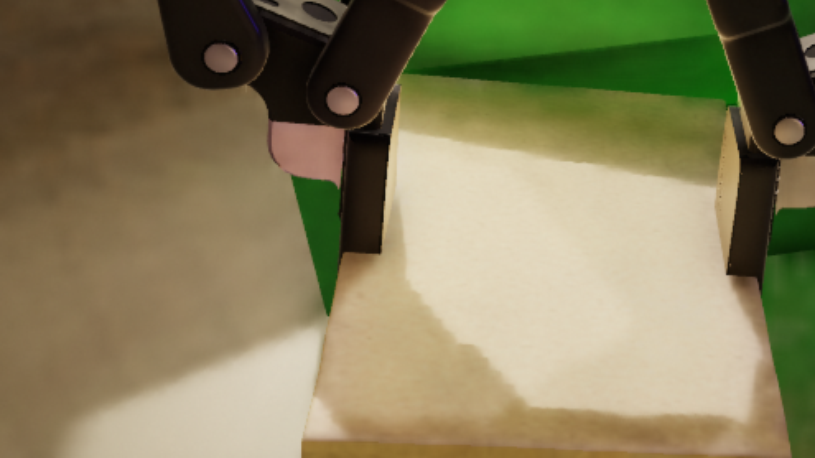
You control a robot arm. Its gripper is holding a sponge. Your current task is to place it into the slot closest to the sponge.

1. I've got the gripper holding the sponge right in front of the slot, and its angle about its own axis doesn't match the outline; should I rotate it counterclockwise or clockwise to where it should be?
Rotate it 12° counterclockwise.
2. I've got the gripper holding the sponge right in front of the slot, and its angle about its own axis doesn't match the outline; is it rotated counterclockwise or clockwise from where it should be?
It's rotated 12° clockwise from where it should be.
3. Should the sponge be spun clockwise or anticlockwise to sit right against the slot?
anticlockwise
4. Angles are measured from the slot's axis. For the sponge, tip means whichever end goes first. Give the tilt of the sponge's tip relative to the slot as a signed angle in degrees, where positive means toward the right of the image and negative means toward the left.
+2°
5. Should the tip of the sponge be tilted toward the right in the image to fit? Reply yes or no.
no
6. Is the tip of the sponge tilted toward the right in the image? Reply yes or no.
yes
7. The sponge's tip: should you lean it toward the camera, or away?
toward
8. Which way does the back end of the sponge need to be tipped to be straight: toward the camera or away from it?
The back end needs to be tipped away from the camera.
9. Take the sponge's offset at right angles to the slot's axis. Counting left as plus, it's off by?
4.5 mm
